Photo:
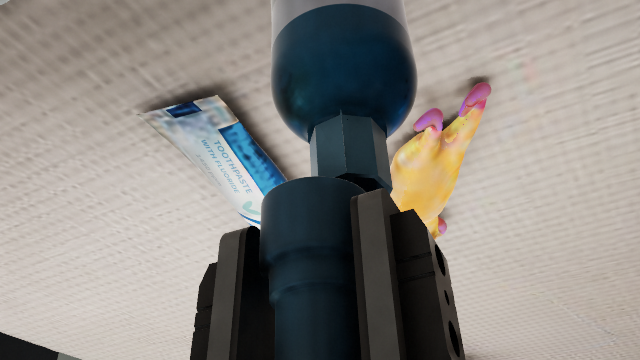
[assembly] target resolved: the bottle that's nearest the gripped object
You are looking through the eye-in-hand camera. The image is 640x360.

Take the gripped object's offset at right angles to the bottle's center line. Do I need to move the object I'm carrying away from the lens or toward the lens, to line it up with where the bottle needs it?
I need to move it away from the lens.
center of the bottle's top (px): (352, 195)
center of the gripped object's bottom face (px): (316, 203)
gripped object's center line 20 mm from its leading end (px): (321, 285)
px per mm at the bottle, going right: 4.3
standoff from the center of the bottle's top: 0.38 cm
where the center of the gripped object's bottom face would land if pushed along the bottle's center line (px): (315, 189)
